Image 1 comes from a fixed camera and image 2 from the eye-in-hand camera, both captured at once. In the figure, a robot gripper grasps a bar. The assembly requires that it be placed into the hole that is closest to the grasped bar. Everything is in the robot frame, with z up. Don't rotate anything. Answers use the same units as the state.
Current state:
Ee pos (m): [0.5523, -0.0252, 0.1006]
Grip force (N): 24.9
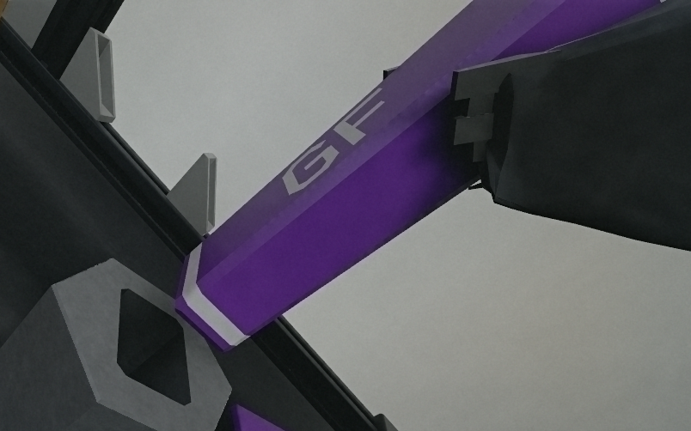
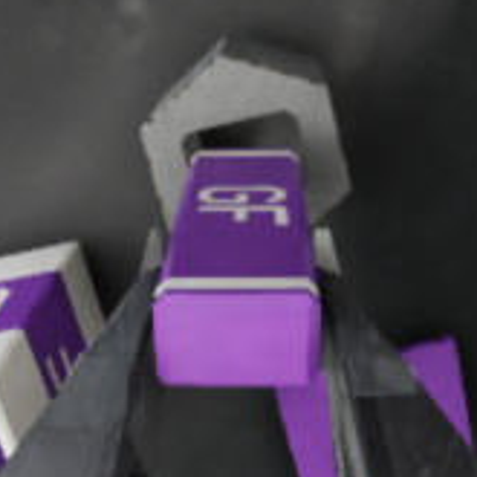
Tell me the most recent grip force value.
24.9 N
